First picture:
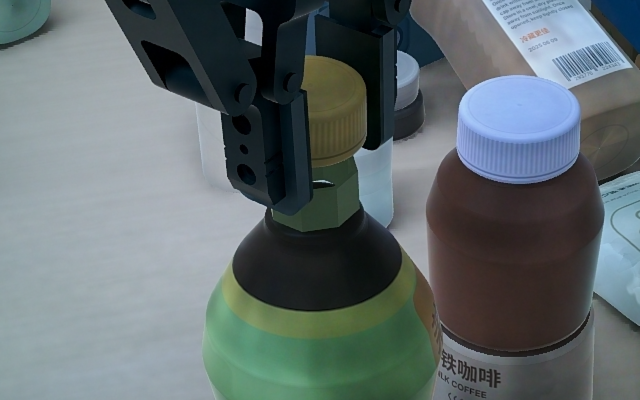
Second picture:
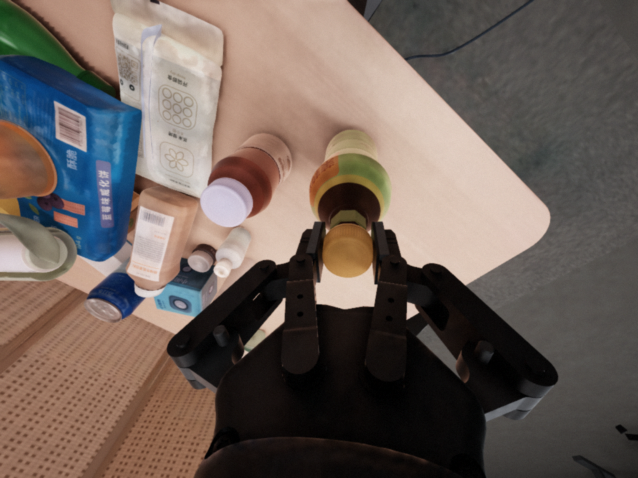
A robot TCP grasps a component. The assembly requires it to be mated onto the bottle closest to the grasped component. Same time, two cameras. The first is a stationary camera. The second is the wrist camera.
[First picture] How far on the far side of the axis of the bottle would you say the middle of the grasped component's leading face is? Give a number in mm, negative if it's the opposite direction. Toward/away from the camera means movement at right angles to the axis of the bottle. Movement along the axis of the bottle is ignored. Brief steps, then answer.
The first picture: leading end at (308, 134), bottle at (311, 166)
The second picture: leading end at (347, 244), bottle at (348, 234)
Let g be the gap along the axis, d the offset away from the first picture's camera, and s the offset to the right in the first picture
s ≈ -0.3 mm
In the first picture it looks 8.9 mm out along the axis: 0.82 g + 0.57 d = 8.9
In the second picture it looks 0.0 mm across the axis (right is positive): -0.75 d - 0.66 s = 0.0
Solving: g = 10.7 mm, d = 0.3 mm
Answer: 0.3
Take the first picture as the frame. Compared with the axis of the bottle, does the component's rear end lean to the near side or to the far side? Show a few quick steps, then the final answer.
Leading end at (308, 134)
10 mm back along its center line: (309, 104)
If it were straight, that would be at (307, 103)
The difference has a component of 1.1 px to the near side
At about 2.0 px/mm, that's 1.1 / 2.0 = 0.6 mm
Its rear end leans asin(0.6 / 10) = 3° that way, so its leading end points to the far side
Answer: Near side
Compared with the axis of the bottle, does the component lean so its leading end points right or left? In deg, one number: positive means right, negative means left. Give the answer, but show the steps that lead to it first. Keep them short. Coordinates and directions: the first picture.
Leading end at (308, 134)
10 mm back along its center line: (309, 104)
If it were straight, that would be at (307, 103)
The difference has a component of 2.4 px right
At about 3.69 px/mm, that's 2.4 / 3.69 = 0.7 mm
Its rear end leans asin(0.7 / 10) = 4° that way, so its leading end points left
Answer: -4
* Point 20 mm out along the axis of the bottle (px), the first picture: (308, 106)
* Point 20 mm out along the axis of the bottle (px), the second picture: (347, 252)
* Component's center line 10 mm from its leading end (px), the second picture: (347, 252)
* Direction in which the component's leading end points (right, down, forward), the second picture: [0.12, -0.50, 0.86]
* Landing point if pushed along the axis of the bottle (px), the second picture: (348, 235)
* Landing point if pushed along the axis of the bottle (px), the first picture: (310, 165)
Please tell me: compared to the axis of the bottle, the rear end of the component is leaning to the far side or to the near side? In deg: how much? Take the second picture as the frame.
Near side, 5°
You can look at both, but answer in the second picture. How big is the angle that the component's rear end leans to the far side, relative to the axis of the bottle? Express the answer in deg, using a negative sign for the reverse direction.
-5
